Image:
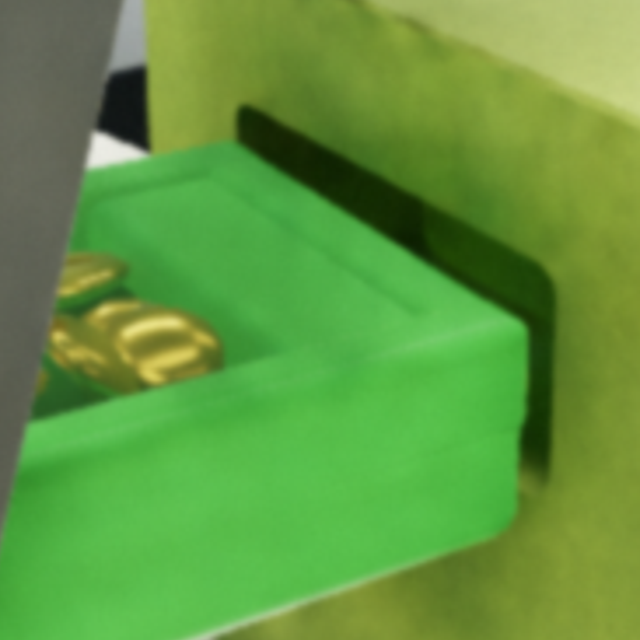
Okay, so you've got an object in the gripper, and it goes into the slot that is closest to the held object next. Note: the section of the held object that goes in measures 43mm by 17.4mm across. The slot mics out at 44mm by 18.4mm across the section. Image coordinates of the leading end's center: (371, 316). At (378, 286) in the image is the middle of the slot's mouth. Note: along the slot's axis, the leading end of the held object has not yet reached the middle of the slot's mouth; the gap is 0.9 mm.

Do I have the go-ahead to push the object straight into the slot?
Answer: No. Shift the object 2.1 mm up in the image and 0.9 mm towards the camera. Then slide it straight in.
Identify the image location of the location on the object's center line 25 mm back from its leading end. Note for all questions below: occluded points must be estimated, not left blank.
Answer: (73, 396)
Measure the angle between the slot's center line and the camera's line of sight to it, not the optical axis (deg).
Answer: 59.9 degrees
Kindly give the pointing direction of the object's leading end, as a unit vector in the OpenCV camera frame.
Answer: [0.82, -0.18, 0.54]
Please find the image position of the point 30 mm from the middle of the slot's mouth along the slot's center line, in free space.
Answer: (18, 385)
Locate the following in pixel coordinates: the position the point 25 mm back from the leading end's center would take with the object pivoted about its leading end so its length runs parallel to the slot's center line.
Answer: (76, 400)
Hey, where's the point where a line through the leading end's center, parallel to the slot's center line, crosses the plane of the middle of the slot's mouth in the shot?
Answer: (380, 313)
